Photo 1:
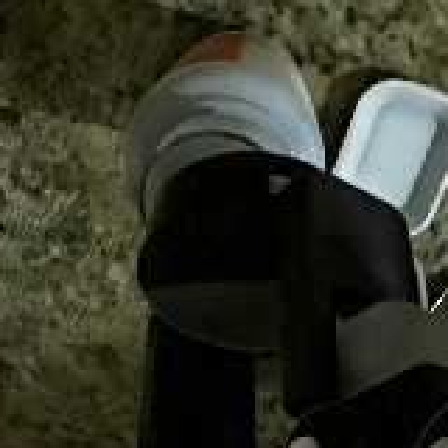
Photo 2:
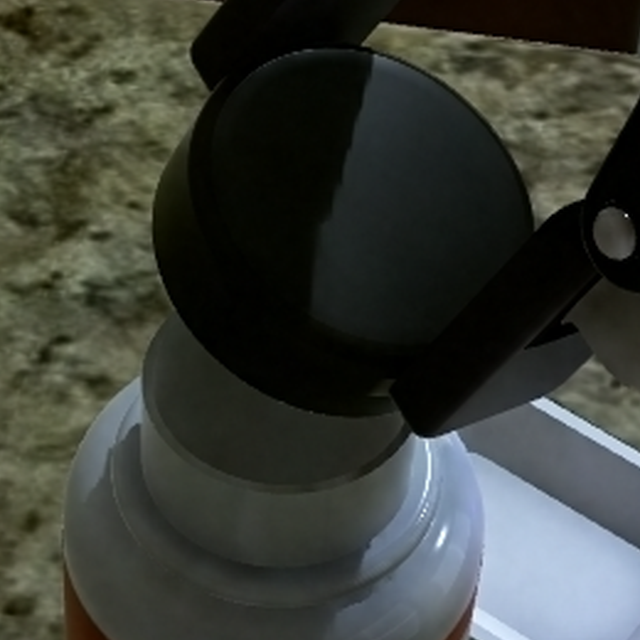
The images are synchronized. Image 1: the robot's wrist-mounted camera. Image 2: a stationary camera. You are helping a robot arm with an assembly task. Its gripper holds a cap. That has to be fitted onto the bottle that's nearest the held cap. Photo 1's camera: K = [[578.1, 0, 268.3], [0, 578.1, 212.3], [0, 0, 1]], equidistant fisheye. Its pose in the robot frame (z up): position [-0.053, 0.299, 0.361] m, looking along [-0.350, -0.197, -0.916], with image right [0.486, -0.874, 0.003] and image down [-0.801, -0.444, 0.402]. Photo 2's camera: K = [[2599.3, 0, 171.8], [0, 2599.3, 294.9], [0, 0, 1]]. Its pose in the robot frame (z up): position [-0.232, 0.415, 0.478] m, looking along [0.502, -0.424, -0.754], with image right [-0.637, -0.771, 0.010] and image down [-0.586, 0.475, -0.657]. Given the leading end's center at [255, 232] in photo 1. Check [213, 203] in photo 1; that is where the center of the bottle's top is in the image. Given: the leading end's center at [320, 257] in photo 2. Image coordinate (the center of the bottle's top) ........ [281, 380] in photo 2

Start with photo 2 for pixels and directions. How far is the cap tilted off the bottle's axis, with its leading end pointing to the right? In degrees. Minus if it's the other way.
-19.5

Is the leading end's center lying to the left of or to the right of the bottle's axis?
Right

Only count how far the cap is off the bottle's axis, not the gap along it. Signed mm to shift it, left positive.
3.3 mm

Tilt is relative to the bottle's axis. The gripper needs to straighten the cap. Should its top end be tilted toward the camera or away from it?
away

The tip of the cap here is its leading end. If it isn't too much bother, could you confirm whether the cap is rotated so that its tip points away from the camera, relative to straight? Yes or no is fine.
Yes

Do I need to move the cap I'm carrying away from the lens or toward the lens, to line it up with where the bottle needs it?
I need to move it toward the lens.

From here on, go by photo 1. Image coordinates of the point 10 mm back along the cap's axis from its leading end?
[251, 274]

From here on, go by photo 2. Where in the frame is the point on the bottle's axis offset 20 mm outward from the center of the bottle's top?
[289, 261]

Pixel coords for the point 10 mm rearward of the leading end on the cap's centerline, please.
[355, 212]

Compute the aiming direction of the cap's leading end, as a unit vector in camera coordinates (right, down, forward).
[-0.33, 0.47, 0.82]

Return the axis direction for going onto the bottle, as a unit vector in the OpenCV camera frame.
[-0.01, 0.66, 0.75]

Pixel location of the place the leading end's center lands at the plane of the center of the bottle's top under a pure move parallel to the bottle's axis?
[314, 327]

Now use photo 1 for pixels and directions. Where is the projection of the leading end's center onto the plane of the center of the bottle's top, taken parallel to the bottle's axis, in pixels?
[256, 207]
